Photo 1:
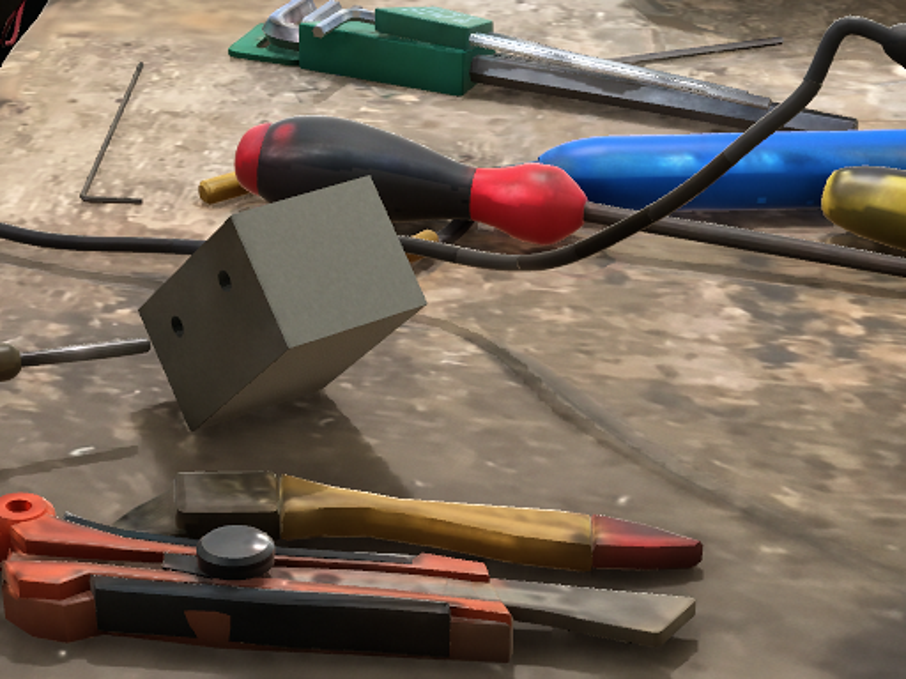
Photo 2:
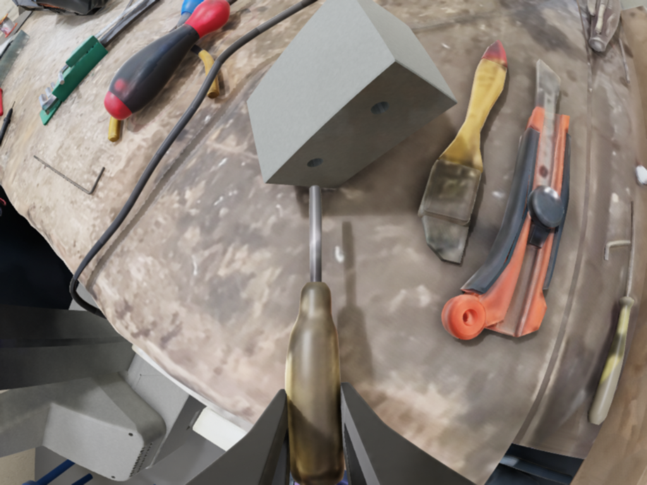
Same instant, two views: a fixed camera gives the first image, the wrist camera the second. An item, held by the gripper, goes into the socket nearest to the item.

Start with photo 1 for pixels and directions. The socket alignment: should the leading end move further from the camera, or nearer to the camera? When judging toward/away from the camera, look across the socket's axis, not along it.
nearer

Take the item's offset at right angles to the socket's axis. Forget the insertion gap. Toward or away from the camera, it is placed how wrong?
Too far away from the camera

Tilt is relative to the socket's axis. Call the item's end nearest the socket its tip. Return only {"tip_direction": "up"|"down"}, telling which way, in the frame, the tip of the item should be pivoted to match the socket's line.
{"tip_direction": "up"}

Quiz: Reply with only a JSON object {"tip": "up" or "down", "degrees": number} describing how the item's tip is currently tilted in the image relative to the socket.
{"tip": "down", "degrees": 9.7}

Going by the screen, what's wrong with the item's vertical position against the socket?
It's low

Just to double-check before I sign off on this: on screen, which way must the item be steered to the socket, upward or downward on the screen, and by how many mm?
Upward, 3 mm

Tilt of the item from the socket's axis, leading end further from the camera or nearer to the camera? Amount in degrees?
nearer, 10.2 deg

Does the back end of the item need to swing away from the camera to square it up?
No
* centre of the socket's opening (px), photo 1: (177, 326)
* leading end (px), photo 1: (149, 344)
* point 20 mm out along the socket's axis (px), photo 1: (116, 345)
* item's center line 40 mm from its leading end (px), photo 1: (10, 362)
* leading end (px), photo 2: (315, 186)
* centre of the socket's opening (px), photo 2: (315, 162)
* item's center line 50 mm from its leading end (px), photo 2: (317, 317)
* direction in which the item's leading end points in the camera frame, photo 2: [-0.03, -0.97, 0.26]
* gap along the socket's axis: 8 mm
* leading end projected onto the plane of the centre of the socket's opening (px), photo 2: (310, 169)
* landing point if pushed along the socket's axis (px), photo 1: (172, 337)
